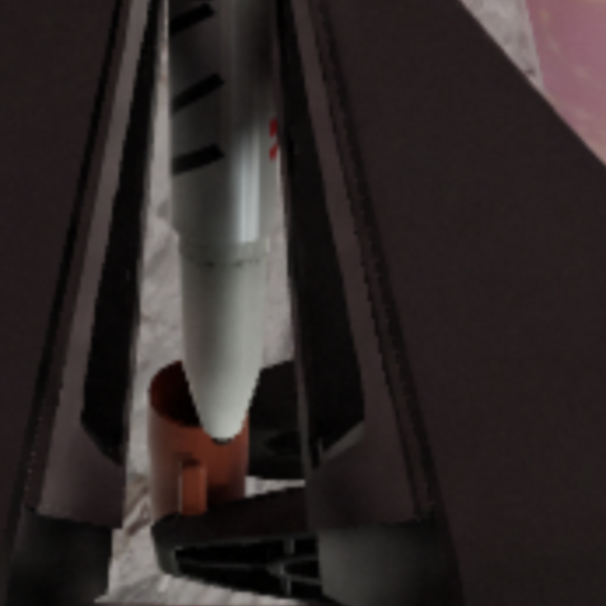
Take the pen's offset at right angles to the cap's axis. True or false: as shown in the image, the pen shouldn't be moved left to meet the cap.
False
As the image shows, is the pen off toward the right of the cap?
Yes
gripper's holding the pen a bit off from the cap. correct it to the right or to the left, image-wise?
to the left
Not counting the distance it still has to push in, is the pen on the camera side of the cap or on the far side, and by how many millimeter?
On the camera side, 9.2 mm.
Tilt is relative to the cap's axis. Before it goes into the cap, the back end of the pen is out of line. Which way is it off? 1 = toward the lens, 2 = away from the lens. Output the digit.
2
